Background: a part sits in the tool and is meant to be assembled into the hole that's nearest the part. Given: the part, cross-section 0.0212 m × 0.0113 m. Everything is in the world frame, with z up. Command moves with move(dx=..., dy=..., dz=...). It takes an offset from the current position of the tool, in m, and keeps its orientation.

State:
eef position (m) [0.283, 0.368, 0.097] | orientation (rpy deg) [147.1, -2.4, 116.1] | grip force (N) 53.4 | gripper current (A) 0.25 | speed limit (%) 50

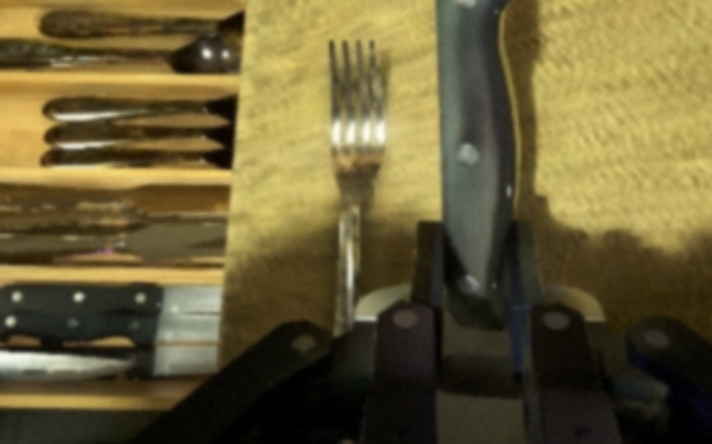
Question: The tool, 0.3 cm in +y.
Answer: move(dx=0.000, dy=0.003, dz=0.000)

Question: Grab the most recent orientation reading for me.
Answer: [147.1, -2.4, 116.1]
